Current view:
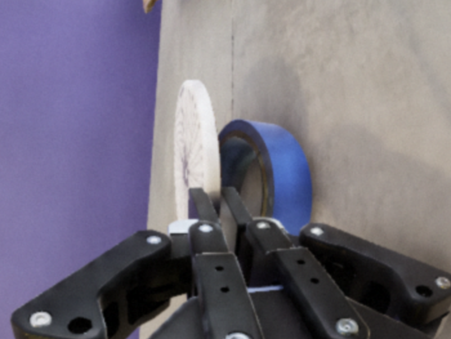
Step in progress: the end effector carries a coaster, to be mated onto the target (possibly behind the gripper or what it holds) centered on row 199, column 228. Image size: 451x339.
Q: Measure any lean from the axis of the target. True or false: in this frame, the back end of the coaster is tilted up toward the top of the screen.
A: False

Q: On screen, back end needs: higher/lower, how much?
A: Higher, 7.6°

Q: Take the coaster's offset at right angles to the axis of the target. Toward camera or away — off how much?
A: 4 mm toward the camera.

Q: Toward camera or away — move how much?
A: 4 mm away from the camera.

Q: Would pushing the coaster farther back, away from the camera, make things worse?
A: No

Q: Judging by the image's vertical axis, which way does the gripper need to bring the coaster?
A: Down

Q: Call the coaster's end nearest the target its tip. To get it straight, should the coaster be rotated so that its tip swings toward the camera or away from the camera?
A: Away from the camera

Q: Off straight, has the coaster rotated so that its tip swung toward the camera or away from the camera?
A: Toward the camera

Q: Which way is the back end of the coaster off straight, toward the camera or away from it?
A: Away from the camera, by 11.5°.
